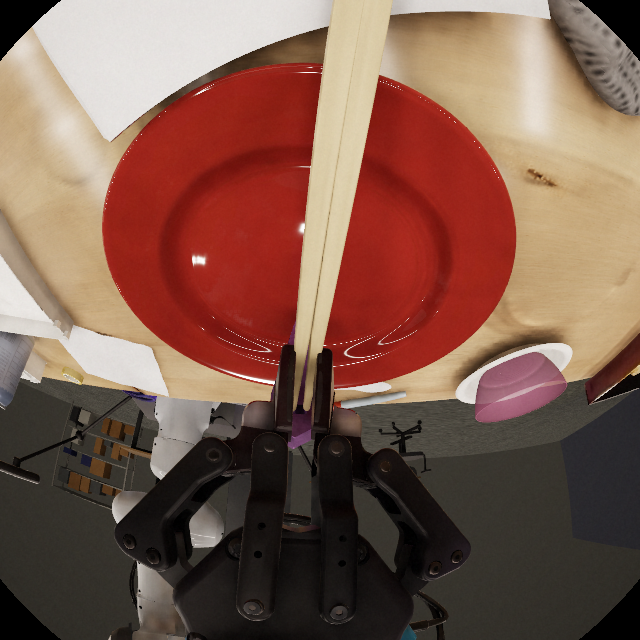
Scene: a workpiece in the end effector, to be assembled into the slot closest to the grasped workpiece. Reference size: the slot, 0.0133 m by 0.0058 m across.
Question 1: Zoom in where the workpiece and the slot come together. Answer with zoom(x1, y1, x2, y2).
zoom(240, 350, 340, 450)
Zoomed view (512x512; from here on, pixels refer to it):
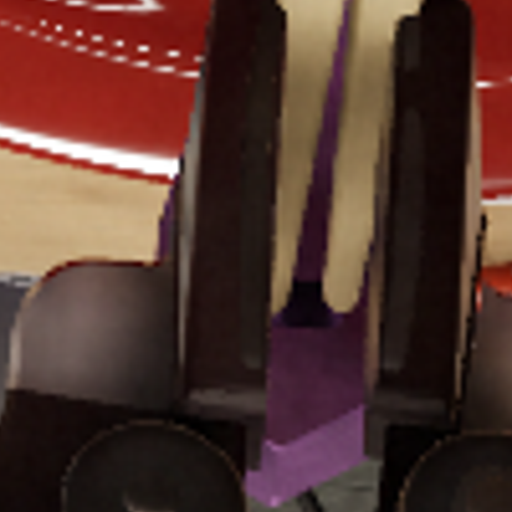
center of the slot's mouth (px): (284, 302)
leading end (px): (305, 296)
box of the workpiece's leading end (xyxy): [252, 279, 357, 314]
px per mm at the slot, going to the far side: 8.3
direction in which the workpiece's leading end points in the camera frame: [-0.12, 0.72, 0.68]
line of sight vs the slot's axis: 18 degrees
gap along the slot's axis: 4.2 mm
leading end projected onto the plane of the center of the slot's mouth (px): (303, 308)
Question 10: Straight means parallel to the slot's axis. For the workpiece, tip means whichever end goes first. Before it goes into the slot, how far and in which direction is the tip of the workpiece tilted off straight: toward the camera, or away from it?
10° toward the camera
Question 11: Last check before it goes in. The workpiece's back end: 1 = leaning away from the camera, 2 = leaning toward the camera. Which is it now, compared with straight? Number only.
1
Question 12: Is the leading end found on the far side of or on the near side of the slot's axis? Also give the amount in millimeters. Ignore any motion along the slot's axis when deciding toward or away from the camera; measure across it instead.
near side, 0.4 mm
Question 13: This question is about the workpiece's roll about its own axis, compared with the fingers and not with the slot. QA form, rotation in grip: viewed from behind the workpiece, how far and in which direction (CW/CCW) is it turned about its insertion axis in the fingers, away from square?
7° CCW
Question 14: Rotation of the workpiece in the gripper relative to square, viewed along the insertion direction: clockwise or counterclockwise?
Counterclockwise
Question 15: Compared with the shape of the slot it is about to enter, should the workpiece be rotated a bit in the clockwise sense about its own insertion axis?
Yes
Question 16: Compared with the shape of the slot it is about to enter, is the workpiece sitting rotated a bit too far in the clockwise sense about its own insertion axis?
No
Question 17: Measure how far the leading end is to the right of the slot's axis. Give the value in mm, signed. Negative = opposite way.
2.2
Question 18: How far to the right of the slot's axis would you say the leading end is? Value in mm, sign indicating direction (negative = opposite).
2.2
